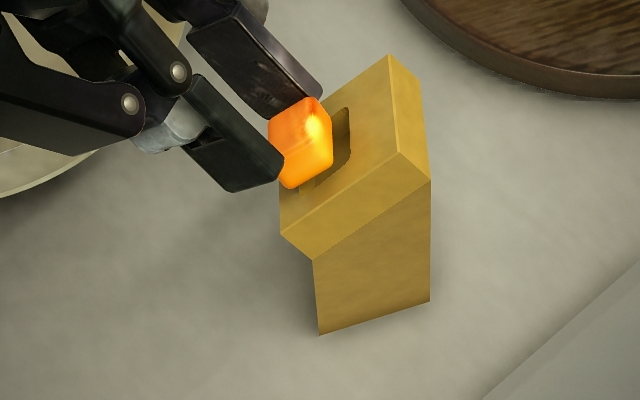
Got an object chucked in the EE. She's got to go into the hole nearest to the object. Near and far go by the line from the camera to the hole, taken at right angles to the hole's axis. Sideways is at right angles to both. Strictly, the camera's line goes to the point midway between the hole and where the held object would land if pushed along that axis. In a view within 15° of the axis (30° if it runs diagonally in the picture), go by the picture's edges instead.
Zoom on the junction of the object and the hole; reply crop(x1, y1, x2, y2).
crop(190, 50, 410, 270)
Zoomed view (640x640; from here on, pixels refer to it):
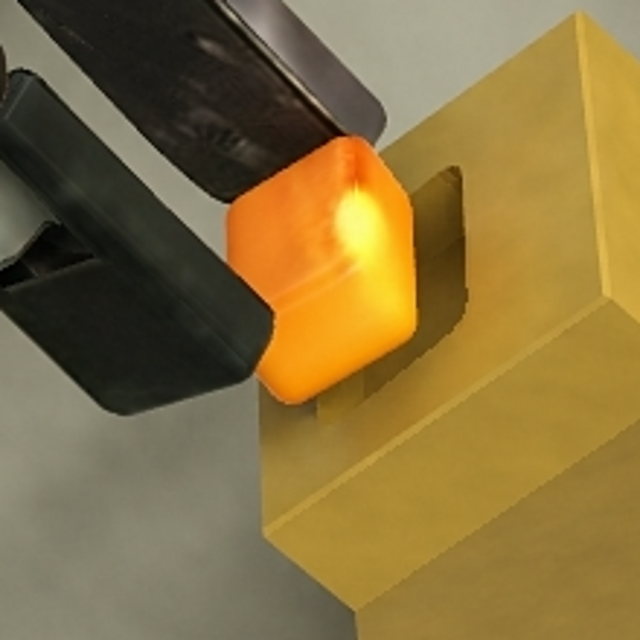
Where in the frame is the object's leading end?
[356, 310]
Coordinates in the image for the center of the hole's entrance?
[390, 294]
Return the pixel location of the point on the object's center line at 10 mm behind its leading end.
[300, 244]
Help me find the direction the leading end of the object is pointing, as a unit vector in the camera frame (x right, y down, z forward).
[0.53, 0.62, 0.58]
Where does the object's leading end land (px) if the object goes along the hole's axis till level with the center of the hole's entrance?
[377, 328]
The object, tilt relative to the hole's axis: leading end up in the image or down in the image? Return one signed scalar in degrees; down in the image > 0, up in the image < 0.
+8
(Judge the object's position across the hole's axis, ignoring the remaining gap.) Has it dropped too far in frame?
Yes
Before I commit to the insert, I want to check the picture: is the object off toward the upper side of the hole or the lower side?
It's off toward the lower side in the picture.
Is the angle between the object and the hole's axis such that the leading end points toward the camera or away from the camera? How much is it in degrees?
Away, 5°
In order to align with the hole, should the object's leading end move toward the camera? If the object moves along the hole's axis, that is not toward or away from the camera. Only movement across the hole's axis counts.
No
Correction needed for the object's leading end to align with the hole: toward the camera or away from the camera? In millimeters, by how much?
Away, 2 mm
